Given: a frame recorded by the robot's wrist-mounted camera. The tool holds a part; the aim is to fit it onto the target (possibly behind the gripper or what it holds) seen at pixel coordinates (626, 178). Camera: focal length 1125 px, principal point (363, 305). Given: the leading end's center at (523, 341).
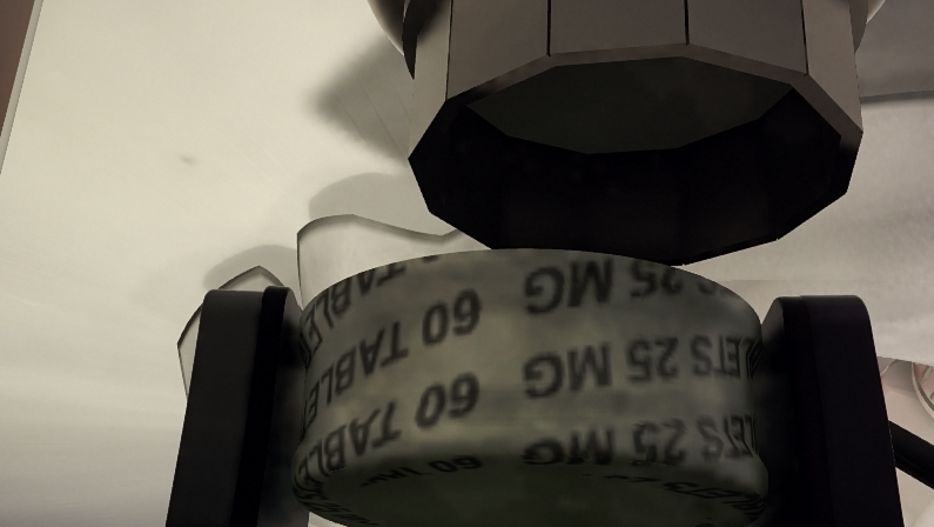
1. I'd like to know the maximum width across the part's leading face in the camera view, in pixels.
461 px
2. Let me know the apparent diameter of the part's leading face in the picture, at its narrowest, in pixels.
158 px
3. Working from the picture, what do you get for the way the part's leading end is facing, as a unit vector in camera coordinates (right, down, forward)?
[0.06, -0.93, 0.36]
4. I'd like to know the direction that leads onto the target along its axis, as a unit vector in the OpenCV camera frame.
[0.08, -0.91, 0.41]
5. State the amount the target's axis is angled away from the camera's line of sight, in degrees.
59 degrees
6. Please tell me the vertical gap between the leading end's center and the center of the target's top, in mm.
8 mm
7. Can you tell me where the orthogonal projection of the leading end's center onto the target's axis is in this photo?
(628, 267)
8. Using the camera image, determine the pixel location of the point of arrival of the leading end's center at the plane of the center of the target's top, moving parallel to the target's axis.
(525, 263)
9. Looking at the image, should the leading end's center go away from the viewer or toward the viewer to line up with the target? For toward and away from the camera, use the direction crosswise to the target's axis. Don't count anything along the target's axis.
toward
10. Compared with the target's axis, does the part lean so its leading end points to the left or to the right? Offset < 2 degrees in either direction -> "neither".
neither
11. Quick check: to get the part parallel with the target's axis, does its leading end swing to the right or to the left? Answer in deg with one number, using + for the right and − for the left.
+1
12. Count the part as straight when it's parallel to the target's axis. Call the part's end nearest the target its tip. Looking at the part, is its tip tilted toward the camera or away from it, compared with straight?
toward
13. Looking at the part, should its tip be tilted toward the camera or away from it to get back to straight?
away
